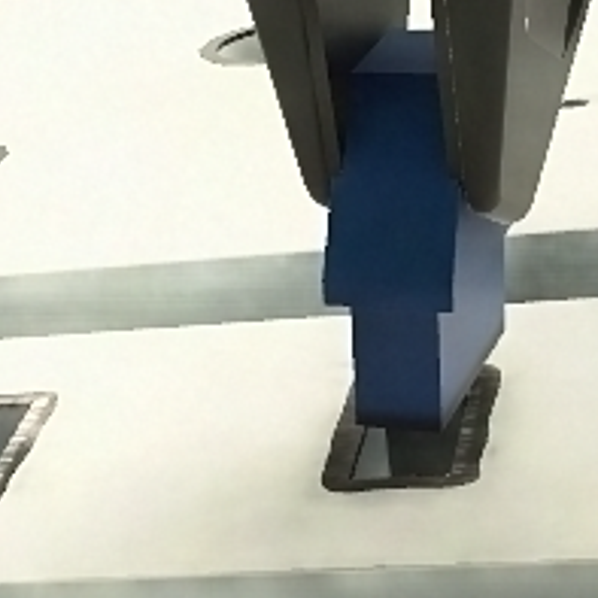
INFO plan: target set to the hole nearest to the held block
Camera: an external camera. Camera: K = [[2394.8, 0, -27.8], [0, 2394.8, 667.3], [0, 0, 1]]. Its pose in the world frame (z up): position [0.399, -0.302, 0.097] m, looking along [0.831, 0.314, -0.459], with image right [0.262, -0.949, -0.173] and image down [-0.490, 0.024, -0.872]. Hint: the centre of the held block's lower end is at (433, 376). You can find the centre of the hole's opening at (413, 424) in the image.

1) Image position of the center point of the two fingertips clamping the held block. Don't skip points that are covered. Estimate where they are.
(424, 212)
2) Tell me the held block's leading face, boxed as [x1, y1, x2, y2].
[355, 324, 506, 433]
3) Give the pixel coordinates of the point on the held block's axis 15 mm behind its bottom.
(427, 189)
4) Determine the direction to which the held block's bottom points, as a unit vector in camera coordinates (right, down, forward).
[0.13, 0.85, 0.52]
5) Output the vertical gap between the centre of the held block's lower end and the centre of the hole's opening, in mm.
3.0
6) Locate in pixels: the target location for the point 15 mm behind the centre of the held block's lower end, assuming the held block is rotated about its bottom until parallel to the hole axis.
(415, 186)
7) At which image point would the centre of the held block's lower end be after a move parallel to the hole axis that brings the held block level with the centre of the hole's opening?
(436, 412)
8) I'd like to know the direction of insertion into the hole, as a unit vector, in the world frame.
[0.00, 0.00, -1.00]
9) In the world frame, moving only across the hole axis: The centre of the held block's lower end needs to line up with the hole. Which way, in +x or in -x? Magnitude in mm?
2.1 mm -x
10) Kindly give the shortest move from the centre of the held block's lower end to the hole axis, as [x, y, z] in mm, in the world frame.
[-2.1, 1.5, 0.0]
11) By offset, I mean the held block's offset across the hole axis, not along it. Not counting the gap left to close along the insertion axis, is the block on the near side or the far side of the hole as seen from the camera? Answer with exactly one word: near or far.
far
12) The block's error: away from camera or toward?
Away from the camera.
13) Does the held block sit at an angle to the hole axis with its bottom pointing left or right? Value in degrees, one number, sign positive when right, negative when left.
-3
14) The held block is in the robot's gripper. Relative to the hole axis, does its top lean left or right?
Right
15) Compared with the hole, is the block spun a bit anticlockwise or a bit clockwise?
clockwise
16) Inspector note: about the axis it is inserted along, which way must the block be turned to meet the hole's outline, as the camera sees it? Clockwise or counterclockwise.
counterclockwise
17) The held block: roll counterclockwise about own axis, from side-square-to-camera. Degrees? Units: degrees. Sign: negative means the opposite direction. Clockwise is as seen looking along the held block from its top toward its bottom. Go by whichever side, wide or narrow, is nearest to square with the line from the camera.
-17
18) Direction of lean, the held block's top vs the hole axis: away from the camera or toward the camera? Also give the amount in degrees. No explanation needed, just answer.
3° toward
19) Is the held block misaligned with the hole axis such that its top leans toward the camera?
Yes
